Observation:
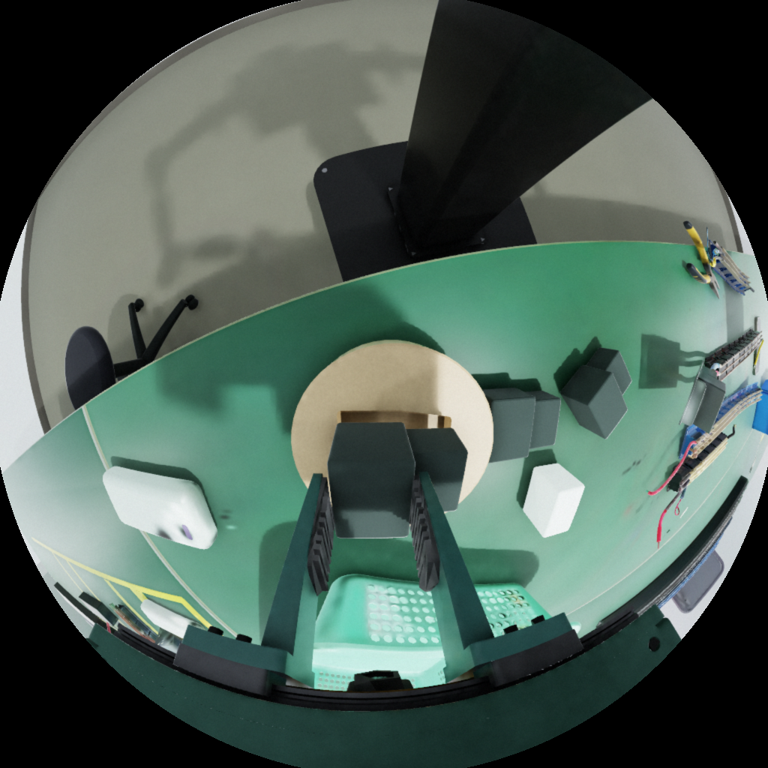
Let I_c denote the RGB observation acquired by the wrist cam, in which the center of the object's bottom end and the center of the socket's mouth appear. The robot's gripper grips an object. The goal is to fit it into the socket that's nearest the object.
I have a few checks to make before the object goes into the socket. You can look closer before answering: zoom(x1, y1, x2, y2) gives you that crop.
zoom(300, 350, 490, 540)
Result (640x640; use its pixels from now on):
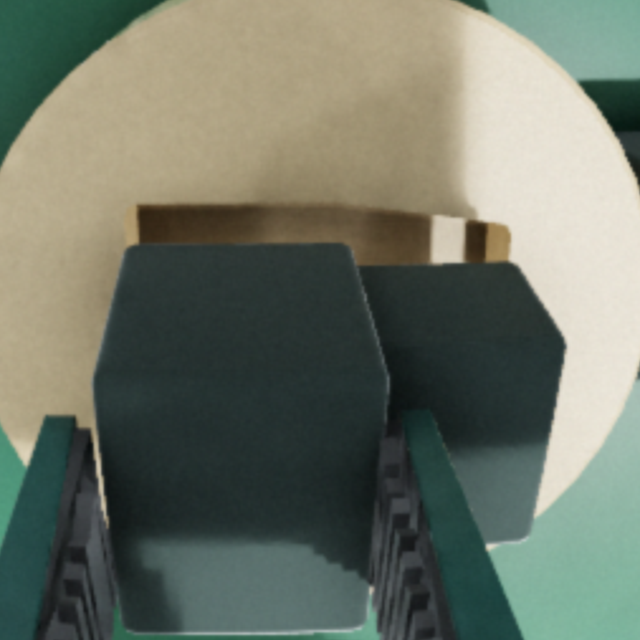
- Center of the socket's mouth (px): (320,338)
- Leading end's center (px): (322,366)
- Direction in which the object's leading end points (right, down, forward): [-0.05, -0.28, 0.96]
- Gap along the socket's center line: 11.0 mm
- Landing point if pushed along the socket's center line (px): (317,337)
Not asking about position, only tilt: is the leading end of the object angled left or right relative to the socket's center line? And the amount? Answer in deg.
0°
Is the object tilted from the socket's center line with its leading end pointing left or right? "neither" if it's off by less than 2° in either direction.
neither
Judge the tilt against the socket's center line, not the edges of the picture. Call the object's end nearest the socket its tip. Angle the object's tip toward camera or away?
away
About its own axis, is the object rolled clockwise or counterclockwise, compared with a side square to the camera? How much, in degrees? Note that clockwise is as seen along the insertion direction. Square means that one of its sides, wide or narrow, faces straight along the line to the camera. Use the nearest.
Clockwise, 10°
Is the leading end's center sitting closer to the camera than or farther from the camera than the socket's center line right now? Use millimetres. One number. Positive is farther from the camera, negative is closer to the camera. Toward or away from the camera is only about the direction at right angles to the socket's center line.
-0.2
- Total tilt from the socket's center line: 5°
